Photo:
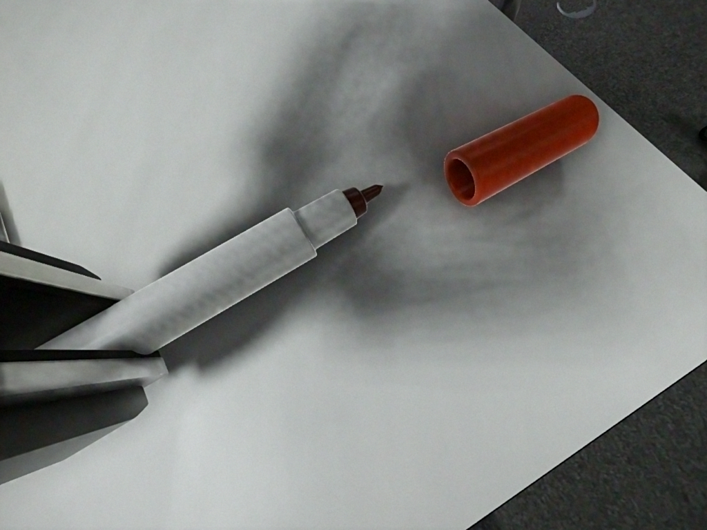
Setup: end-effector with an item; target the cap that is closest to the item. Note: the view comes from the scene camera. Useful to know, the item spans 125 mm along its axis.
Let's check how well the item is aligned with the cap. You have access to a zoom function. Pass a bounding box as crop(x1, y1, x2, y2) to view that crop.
crop(270, 60, 540, 330)
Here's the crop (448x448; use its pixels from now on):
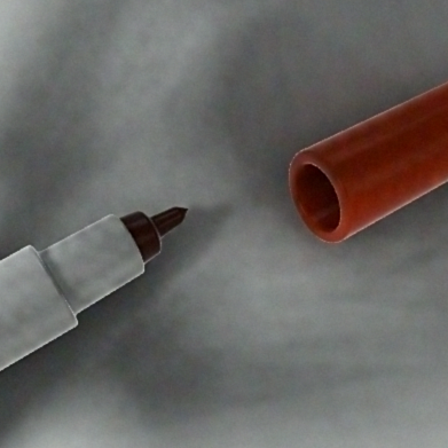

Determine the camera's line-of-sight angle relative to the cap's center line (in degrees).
63

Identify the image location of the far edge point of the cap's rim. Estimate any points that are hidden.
[299, 205]

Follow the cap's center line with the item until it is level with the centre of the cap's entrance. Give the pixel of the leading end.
[289, 156]

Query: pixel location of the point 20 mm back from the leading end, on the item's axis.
[87, 266]

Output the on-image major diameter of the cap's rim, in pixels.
72

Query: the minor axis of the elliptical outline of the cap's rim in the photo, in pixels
37

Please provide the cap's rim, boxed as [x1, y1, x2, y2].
[294, 164, 338, 232]

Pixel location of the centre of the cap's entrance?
[315, 199]

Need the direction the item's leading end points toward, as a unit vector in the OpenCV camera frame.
[0.85, -0.51, 0.11]

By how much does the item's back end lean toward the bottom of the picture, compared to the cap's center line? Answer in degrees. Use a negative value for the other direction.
3

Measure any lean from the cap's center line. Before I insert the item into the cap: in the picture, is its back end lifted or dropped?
Dropped

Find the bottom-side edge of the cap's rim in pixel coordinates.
[329, 232]

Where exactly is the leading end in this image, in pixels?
[188, 208]

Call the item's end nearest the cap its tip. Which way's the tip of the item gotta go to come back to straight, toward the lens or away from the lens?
Toward

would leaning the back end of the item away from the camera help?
yes

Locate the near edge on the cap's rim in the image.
[334, 192]

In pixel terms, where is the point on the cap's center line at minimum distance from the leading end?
[213, 252]

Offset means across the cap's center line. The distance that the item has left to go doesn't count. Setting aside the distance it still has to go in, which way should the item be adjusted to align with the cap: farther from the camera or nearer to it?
Nearer
